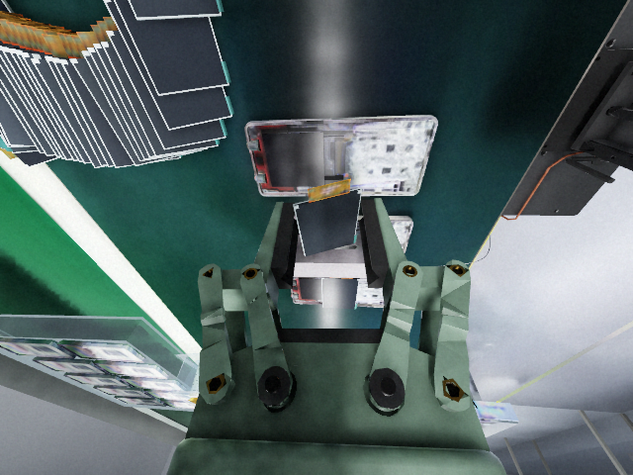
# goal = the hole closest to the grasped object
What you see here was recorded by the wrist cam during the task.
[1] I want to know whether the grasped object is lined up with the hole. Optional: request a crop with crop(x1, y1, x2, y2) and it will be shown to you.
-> crop(290, 160, 400, 270)
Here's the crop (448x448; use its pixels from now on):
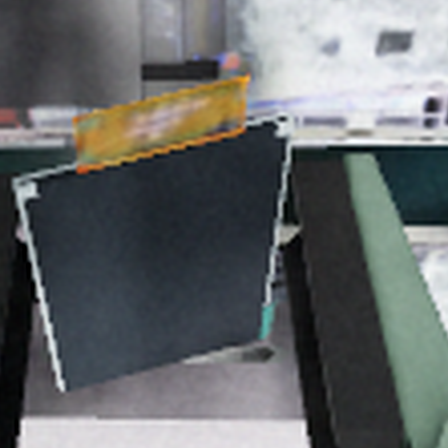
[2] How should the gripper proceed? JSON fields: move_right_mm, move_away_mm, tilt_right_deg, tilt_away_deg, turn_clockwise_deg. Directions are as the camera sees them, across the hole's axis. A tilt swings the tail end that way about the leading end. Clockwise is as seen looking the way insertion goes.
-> {"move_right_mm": -0.6, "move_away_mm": 2.5, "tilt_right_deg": 0, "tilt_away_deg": -9, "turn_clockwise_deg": 18}
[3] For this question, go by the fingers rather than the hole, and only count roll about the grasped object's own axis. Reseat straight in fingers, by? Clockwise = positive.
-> +16°
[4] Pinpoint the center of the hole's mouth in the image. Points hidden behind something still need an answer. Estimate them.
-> [163, 354]
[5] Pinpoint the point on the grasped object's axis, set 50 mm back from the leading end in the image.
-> [160, 198]
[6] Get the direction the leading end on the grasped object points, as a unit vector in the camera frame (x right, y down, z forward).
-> [0.08, 0.55, 0.83]
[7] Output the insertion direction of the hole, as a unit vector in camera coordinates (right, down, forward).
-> [0.08, 0.42, 0.90]
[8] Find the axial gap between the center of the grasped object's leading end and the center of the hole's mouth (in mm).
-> 2 mm
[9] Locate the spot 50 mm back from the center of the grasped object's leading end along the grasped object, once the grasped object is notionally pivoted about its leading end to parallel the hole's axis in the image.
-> [160, 240]
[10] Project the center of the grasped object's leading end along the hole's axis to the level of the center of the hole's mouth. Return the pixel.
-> [167, 365]
